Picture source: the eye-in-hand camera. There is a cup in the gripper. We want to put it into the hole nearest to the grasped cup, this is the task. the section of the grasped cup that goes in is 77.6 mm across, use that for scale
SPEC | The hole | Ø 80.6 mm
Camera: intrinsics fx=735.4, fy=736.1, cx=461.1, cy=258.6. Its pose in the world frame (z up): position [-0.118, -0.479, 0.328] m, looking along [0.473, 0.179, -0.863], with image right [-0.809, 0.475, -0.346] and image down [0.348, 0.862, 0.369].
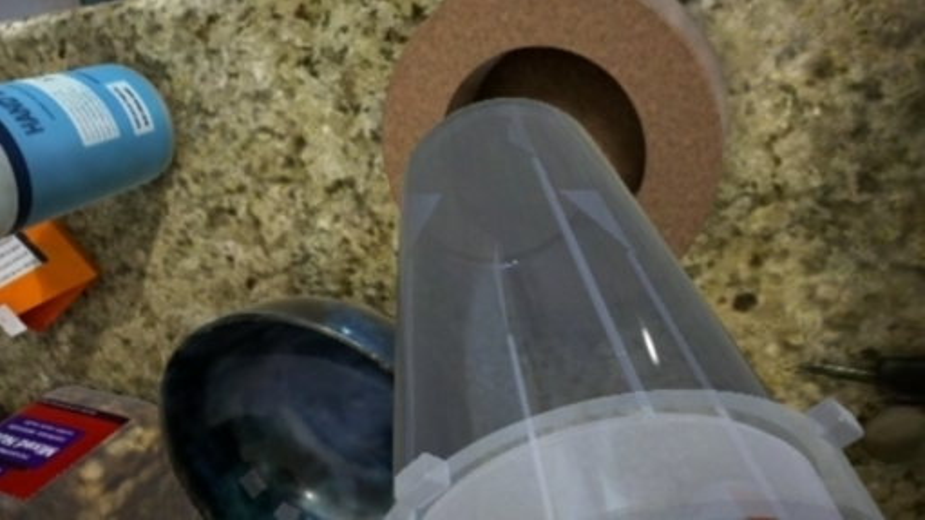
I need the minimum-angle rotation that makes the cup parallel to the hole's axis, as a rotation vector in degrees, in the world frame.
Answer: [28, 15, 0]

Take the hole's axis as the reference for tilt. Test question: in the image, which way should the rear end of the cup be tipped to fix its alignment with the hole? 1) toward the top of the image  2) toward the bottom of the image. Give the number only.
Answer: 1

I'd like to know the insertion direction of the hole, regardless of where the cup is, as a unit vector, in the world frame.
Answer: [0.00, 0.00, -1.00]

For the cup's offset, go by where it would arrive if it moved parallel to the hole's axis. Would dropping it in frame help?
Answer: No

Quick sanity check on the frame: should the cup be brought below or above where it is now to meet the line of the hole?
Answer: Above

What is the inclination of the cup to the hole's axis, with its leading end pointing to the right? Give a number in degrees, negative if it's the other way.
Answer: -27

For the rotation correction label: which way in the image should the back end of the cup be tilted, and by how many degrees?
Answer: Left, 27°

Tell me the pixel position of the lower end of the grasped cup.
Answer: (500, 186)

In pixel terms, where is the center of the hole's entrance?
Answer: (538, 155)

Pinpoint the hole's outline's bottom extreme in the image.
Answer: (534, 252)

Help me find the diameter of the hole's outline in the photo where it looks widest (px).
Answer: 211

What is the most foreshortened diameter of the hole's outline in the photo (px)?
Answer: 200

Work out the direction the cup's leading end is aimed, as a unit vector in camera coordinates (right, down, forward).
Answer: [-0.13, -0.63, 0.77]

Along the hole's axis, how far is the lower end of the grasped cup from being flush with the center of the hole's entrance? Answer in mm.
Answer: 25.1 mm

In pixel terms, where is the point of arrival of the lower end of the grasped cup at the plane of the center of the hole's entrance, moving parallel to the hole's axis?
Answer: (519, 168)
